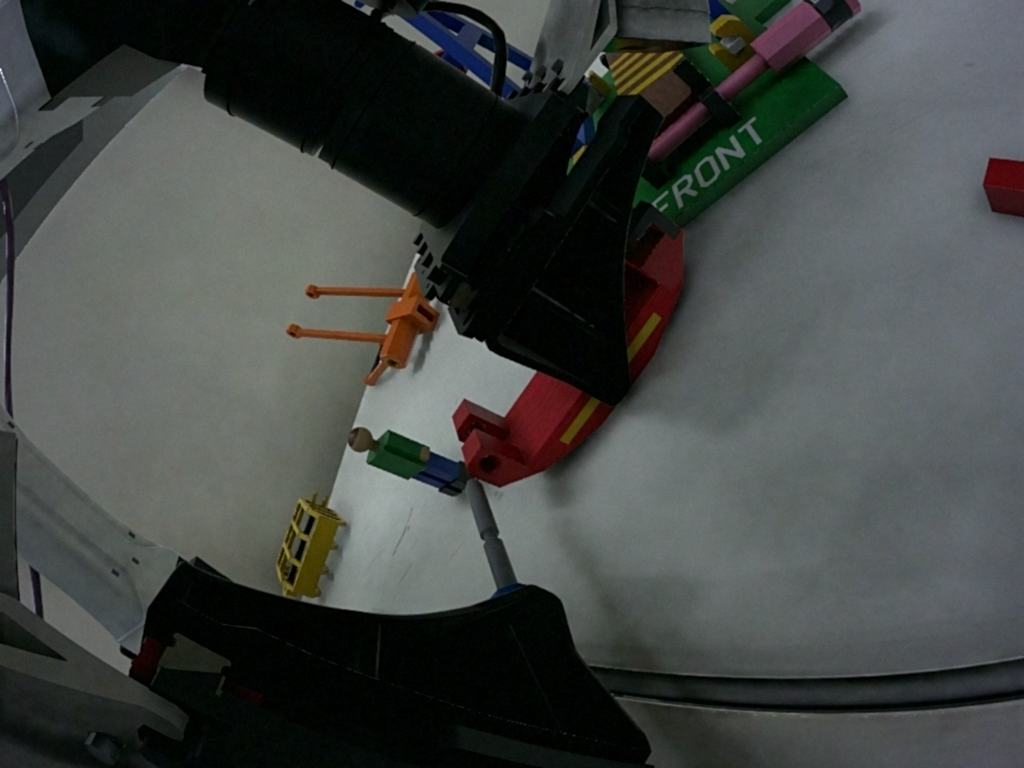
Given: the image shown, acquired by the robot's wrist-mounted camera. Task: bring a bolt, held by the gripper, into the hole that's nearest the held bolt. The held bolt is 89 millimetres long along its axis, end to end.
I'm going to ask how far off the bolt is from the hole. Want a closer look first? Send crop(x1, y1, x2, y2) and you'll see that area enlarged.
crop(410, 400, 550, 540)
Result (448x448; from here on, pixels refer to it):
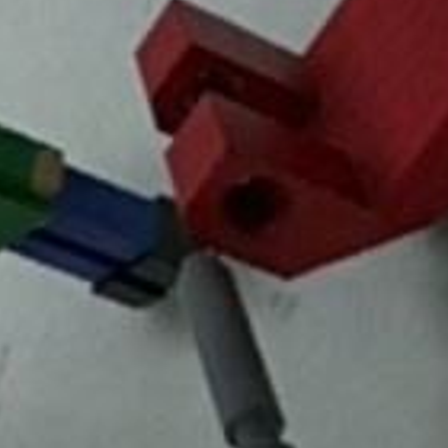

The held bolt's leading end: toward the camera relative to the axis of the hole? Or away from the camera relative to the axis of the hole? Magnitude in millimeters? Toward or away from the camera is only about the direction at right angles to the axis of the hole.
5.7 mm away

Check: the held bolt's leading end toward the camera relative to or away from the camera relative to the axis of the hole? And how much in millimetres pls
5.7 mm away

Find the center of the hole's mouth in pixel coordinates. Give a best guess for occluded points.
[213, 98]

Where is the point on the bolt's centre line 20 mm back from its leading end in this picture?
[230, 356]

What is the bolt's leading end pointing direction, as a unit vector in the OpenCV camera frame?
[-0.26, -0.45, 0.86]

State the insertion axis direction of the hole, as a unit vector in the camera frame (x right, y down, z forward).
[-0.26, -0.45, 0.85]

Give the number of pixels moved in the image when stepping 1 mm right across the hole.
6.5

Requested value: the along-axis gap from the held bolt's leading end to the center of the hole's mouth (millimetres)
29.4

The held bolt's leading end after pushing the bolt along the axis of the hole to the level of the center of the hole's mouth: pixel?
[162, 149]
